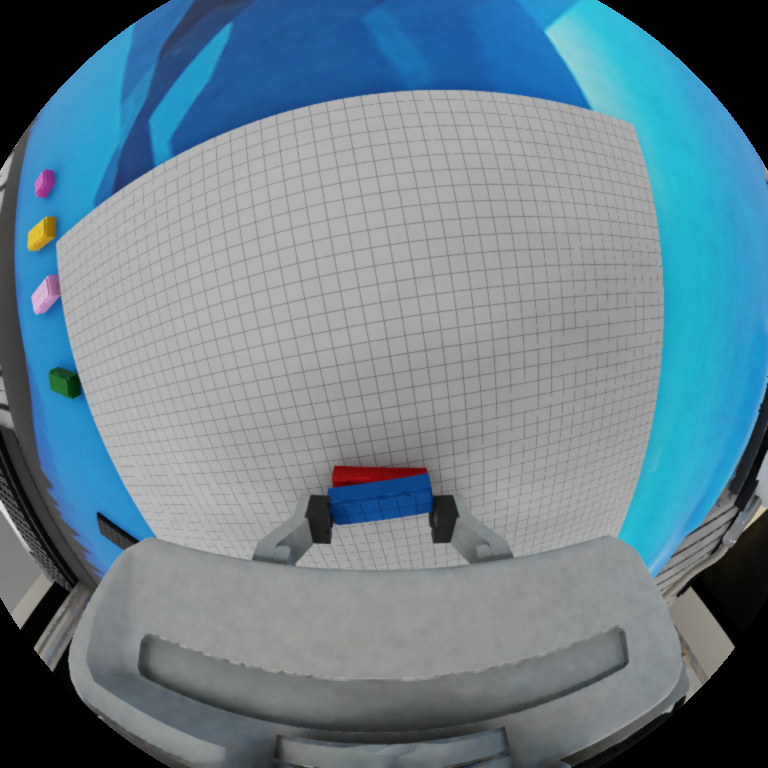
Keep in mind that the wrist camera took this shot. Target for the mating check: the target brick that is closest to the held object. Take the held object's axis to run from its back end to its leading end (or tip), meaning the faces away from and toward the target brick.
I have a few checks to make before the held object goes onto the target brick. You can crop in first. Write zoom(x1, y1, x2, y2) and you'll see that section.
zoom(280, 400, 470, 590)
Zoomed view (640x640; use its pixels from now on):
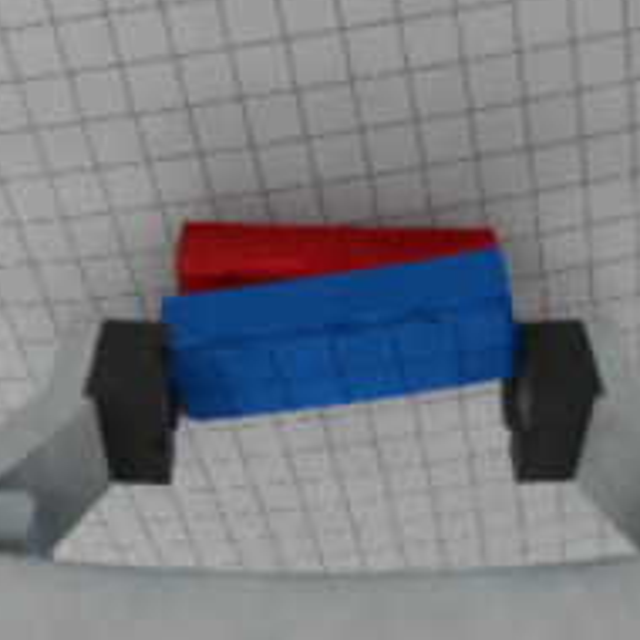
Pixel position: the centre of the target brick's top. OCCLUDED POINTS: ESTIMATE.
(338, 313)
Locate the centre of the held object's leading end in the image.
(338, 315)
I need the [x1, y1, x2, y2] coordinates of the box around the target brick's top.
[178, 269, 498, 349]
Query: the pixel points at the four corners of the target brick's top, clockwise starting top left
(178, 269), (498, 276), (487, 349), (183, 343)
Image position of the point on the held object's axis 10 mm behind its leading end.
(340, 364)
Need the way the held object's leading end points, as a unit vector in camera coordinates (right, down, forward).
[-0.03, -0.38, 0.92]
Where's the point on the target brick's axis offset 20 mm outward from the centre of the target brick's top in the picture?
(340, 406)
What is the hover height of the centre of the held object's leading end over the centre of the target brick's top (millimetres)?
3.9 mm
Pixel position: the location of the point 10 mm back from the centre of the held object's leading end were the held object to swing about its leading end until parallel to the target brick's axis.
(339, 360)
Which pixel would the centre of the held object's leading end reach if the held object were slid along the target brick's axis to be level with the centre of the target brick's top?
(337, 298)
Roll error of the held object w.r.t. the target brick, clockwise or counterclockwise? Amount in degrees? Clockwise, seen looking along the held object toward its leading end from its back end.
counterclockwise, 13°
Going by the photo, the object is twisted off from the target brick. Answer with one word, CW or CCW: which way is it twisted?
CCW
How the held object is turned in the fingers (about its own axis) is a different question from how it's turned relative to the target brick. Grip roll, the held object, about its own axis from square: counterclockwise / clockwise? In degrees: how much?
counterclockwise, 12°
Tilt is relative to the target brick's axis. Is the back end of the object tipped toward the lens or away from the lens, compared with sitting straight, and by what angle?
Away from the lens, 4°
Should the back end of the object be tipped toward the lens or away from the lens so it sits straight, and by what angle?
Toward the lens, 4°
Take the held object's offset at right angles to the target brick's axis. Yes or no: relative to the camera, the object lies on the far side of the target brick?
No
